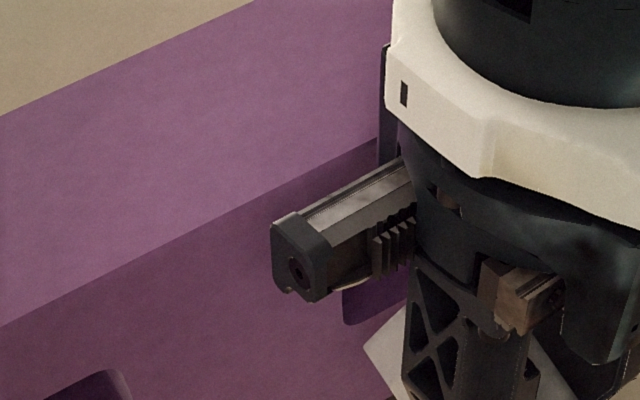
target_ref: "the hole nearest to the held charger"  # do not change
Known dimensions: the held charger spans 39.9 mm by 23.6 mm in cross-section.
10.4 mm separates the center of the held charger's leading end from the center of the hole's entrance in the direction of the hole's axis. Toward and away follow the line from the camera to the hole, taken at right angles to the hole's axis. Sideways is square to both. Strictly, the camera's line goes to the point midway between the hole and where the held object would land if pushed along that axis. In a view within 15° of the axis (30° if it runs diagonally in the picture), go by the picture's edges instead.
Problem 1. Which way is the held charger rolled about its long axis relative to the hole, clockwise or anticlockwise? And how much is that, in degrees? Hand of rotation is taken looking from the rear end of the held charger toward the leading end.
7.7 degrees clockwise

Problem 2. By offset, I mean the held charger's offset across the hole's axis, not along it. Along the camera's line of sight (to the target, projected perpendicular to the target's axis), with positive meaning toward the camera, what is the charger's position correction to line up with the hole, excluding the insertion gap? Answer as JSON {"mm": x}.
{"mm": 4.1}

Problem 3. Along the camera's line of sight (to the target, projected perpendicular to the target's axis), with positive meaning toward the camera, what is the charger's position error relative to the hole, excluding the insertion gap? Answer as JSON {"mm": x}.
{"mm": -4.1}

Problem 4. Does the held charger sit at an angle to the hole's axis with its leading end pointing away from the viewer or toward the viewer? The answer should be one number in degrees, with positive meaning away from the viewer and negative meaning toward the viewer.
-17.4

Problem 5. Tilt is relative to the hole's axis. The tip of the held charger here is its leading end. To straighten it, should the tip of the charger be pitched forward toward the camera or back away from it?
The tip should be pitched back away from the camera.

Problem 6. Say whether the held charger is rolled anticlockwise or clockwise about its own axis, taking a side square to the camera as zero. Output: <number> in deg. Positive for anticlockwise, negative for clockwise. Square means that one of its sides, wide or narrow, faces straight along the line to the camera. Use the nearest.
-26.4

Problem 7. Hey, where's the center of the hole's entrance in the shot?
[390, 264]

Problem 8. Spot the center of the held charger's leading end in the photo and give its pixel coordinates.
[418, 303]

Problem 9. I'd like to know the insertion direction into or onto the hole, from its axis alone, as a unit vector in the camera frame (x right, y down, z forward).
[-0.52, -0.71, 0.48]

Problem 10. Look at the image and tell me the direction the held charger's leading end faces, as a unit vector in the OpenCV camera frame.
[-0.55, -0.81, 0.19]

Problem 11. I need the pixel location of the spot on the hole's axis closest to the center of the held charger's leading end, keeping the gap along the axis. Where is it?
[415, 297]
